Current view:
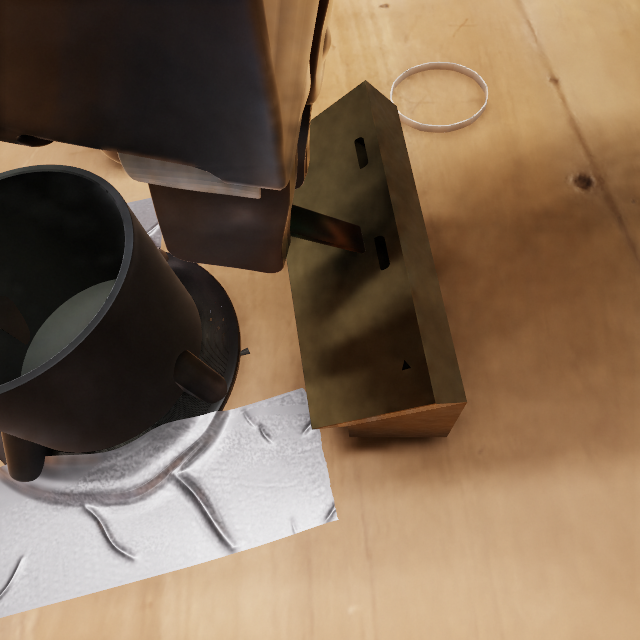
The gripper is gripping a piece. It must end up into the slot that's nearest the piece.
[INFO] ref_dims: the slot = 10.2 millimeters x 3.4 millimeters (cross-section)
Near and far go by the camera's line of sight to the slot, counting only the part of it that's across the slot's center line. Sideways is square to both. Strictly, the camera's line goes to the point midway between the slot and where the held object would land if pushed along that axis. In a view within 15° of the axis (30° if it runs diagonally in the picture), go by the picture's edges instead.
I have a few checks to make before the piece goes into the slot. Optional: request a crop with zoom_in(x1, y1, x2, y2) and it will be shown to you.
zoom_in(260, 150, 430, 320)
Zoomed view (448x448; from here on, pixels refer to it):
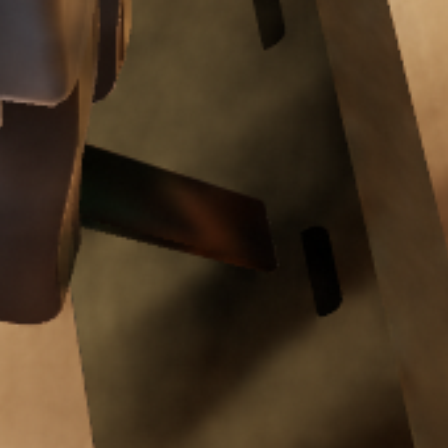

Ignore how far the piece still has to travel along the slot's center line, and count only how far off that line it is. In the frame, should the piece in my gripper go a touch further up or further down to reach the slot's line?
down

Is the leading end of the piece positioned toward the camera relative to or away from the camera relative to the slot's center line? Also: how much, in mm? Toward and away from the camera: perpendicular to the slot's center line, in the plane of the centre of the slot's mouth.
away, 1.9 mm

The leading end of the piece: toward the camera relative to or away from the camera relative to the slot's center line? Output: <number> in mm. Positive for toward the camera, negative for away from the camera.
-1.9

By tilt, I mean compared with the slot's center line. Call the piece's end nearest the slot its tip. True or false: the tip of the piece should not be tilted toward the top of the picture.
True

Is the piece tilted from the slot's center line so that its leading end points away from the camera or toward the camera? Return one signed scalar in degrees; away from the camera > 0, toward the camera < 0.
-5

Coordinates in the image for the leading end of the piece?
(269,236)

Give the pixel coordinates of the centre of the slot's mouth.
(321,269)

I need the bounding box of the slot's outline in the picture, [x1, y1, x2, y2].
[301, 225, 342, 317]

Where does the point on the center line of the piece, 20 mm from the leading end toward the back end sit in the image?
(125,195)

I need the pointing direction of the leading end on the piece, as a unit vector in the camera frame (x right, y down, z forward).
[0.72, 0.07, 0.69]

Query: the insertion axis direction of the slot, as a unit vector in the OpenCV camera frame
[0.65, 0.11, 0.75]

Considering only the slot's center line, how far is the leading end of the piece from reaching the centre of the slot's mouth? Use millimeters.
7.8 mm

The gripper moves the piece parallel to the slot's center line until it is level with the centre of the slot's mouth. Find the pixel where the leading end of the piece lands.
(312,253)
